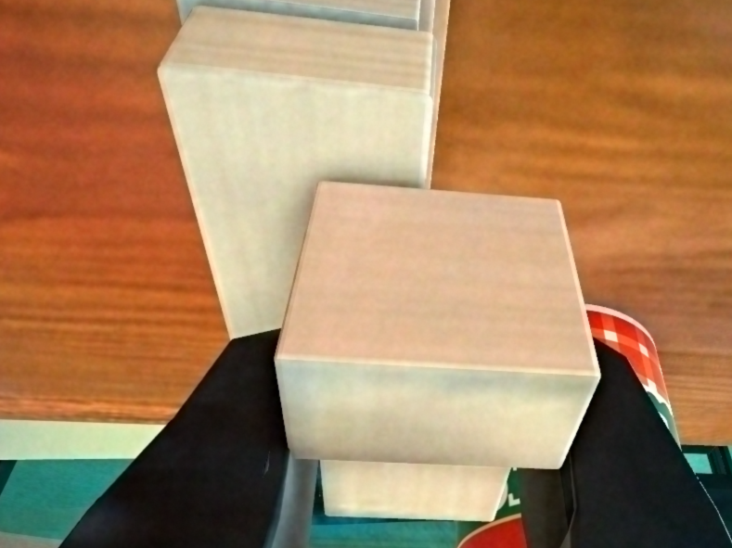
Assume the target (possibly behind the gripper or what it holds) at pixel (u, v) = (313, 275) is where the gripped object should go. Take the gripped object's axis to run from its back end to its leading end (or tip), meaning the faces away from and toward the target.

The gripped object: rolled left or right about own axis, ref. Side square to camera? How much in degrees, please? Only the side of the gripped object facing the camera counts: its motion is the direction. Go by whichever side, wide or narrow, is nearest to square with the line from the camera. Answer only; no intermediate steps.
right, 3°
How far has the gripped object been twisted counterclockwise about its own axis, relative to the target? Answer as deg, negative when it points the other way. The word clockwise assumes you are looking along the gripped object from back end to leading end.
1
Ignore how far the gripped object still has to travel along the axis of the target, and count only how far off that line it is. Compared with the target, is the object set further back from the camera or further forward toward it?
Further back
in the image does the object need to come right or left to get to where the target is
left
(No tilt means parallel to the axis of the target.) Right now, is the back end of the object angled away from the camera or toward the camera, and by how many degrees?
Toward the camera, 5 degrees
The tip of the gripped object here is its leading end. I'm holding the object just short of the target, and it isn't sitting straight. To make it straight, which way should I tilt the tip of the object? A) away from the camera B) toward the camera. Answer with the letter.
B
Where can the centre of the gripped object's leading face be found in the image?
[423, 350]
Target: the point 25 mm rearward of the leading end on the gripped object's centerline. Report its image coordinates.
[420, 498]
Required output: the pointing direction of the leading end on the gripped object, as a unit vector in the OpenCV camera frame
[-0.02, -0.72, 0.70]
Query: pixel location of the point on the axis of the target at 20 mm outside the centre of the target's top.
[291, 392]
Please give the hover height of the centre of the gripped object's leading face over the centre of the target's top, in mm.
4.8 mm
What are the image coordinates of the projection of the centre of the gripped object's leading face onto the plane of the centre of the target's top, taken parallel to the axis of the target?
[424, 325]
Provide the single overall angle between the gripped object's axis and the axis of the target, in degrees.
5°
